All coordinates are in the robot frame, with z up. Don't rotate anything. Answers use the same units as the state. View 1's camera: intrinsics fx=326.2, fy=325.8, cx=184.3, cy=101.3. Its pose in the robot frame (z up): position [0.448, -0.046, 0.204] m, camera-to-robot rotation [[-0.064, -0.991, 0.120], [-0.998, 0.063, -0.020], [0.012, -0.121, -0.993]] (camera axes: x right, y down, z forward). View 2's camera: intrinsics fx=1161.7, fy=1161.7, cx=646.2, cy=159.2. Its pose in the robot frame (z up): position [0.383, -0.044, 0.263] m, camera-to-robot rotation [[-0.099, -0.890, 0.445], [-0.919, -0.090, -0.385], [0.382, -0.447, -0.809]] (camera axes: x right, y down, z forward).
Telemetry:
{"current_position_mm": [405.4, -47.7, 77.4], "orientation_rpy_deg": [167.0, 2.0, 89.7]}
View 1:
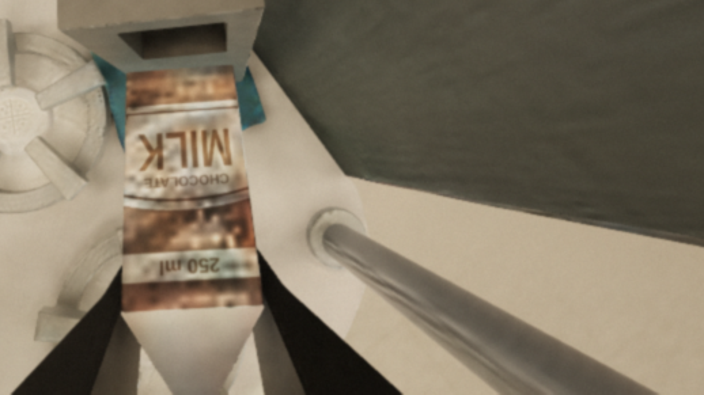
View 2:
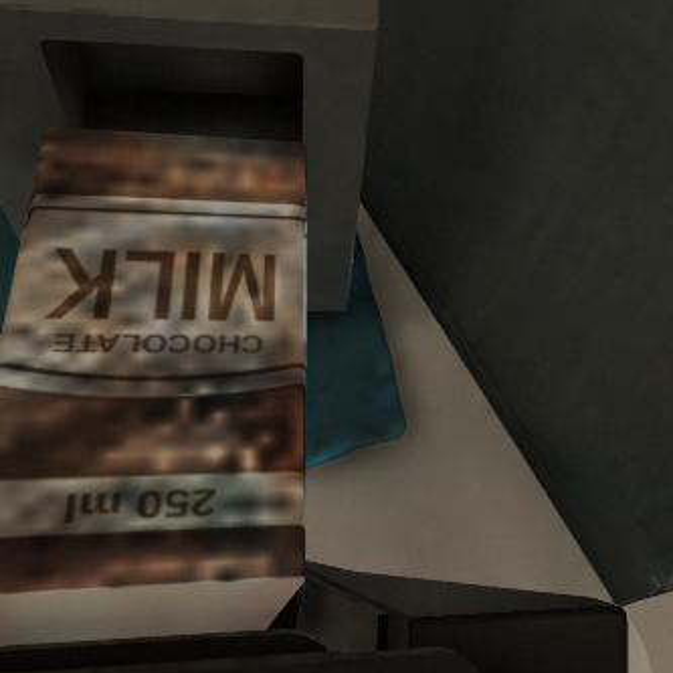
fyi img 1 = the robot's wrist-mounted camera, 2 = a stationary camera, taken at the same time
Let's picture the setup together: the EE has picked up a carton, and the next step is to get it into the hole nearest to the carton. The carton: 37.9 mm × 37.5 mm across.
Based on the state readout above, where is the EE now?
[405.4, -47.7, 77.4]

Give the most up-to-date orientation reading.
[167.0, 2.0, 89.7]
